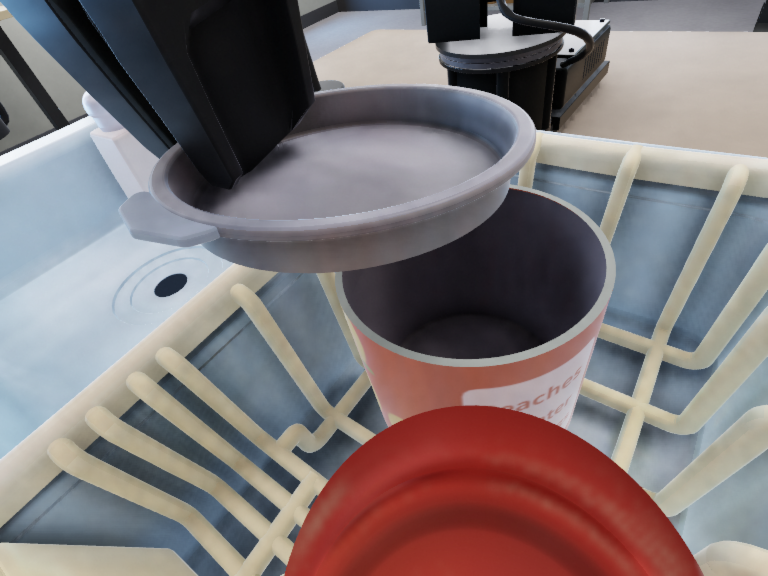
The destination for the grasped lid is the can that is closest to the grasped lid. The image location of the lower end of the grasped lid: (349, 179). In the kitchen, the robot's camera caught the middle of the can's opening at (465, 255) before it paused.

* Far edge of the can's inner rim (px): (447, 188)
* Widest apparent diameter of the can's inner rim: 264 px
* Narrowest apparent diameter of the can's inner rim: 173 px
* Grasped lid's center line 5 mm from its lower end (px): (344, 153)
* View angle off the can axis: 49°
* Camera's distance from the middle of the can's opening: 10.1 cm
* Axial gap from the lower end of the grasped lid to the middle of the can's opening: 27 mm
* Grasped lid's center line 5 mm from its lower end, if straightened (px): (343, 155)
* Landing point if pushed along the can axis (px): (375, 280)
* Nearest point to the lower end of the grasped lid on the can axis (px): (460, 149)

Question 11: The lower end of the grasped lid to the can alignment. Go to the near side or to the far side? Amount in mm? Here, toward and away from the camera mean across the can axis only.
Far side, 4 mm

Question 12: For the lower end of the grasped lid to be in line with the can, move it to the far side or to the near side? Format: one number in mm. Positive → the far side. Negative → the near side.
+4

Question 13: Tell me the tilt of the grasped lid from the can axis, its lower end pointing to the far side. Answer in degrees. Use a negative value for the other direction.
-5

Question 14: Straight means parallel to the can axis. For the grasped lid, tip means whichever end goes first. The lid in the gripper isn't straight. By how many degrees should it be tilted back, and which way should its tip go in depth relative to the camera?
5°, tip away from the camera

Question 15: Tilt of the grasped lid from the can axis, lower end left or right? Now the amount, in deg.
Left, 4°

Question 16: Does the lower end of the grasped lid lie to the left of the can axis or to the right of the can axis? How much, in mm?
Left, 22 mm
